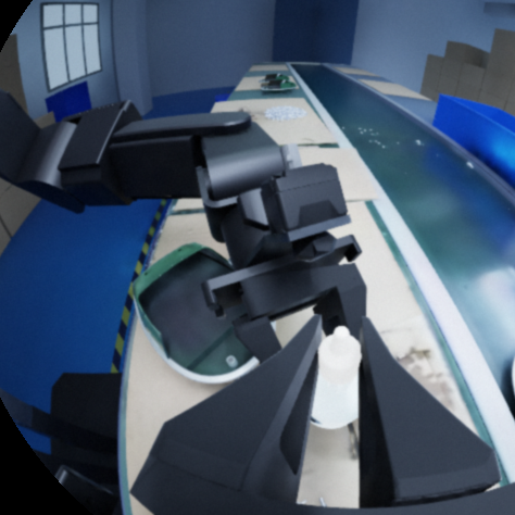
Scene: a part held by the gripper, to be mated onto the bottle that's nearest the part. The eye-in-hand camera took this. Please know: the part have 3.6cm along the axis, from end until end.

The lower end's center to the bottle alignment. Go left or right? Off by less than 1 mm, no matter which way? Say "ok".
right
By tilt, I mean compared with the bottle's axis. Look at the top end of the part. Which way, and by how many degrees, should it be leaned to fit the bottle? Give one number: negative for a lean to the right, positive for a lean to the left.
-6°
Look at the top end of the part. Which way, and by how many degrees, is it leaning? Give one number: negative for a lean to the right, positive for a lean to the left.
+6°
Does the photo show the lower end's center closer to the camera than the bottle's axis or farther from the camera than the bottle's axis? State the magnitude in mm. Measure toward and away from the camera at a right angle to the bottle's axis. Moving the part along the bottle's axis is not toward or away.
4.2 mm closer
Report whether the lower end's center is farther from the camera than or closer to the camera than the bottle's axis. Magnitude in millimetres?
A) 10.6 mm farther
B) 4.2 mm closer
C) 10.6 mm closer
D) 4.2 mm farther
B
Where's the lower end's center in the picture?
[338, 366]
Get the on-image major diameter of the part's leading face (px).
40
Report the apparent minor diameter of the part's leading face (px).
36
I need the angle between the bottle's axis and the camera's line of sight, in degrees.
19
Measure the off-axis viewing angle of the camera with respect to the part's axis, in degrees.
19
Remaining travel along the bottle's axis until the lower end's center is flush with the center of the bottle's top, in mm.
21.5 mm
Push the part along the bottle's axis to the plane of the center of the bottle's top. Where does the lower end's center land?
[334, 380]
